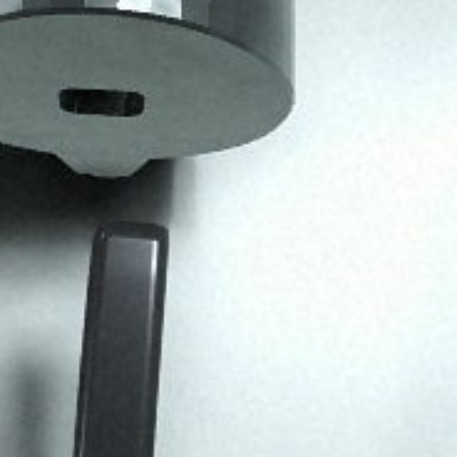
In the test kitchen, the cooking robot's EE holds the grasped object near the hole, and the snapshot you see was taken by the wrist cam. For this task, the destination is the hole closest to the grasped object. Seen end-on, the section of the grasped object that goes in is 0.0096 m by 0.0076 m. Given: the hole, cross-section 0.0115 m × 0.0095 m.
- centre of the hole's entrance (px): (101, 103)
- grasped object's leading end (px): (132, 222)
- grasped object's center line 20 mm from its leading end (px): (118, 389)
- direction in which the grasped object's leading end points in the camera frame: [0.09, -0.99, -0.09]
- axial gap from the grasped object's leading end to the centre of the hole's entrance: 18.1 mm
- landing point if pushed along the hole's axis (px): (142, 82)
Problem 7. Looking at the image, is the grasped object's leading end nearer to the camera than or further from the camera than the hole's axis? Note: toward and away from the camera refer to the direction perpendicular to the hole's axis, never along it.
nearer
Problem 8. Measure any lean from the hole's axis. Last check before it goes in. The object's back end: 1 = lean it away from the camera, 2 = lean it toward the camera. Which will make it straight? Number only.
2
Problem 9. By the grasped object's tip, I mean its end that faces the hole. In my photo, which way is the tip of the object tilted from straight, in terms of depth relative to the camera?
Toward the camera
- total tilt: 5°
